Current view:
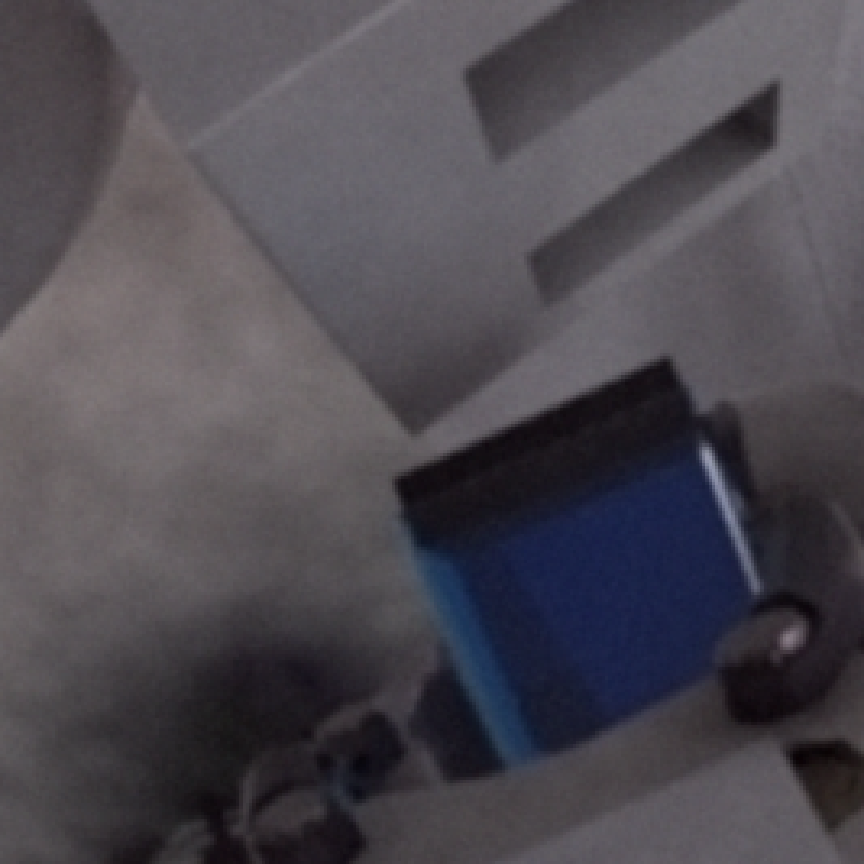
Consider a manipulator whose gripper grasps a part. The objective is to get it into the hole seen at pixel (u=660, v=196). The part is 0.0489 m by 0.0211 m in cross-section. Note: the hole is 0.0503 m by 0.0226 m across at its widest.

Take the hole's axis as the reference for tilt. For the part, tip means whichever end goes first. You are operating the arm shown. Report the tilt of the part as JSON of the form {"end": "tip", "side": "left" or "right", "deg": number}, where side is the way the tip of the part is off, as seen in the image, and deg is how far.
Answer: {"end": "tip", "side": "right", "deg": 15}
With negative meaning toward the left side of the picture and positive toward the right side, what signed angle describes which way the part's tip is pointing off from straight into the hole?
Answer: +15°
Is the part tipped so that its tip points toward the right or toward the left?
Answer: Its tip points toward the right.
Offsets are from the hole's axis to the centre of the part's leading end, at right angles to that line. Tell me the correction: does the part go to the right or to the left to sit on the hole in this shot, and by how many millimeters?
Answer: To the right, 38.6 millimeters
